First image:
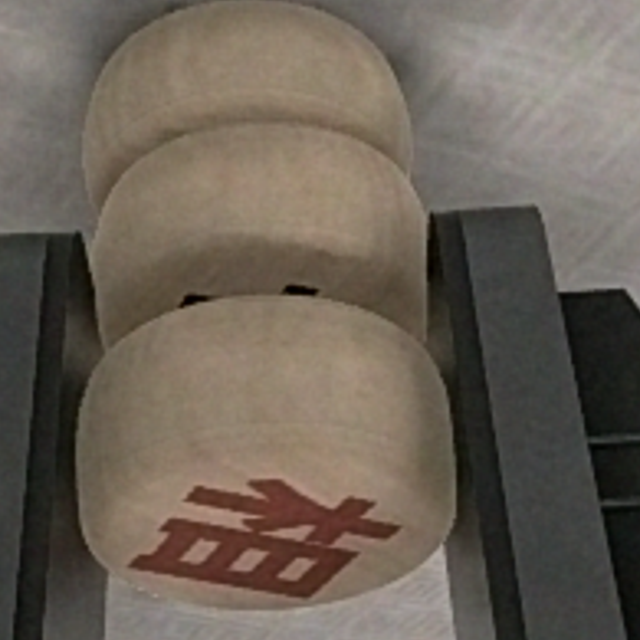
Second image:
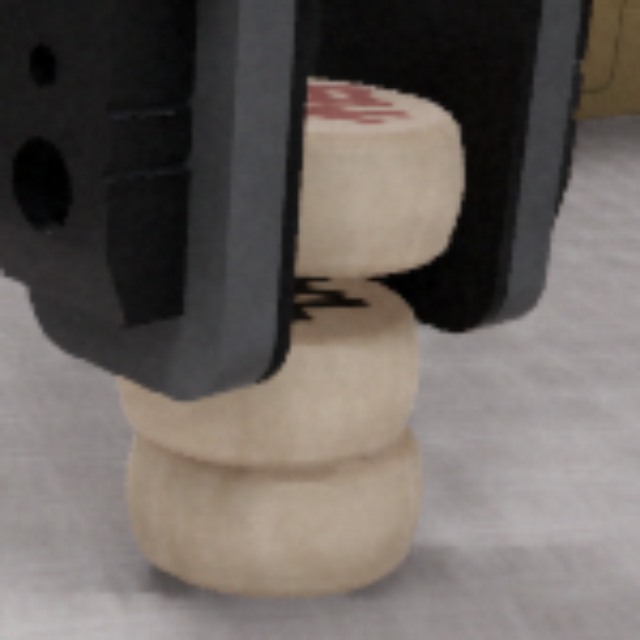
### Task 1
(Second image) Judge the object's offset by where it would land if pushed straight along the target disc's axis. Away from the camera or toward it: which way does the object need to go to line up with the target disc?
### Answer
away
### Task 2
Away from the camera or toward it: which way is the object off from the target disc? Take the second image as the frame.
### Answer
toward
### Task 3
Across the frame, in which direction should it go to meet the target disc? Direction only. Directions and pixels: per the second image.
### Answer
left
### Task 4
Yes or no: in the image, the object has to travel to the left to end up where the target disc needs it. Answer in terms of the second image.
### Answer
Yes
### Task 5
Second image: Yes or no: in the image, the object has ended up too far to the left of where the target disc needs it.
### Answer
No
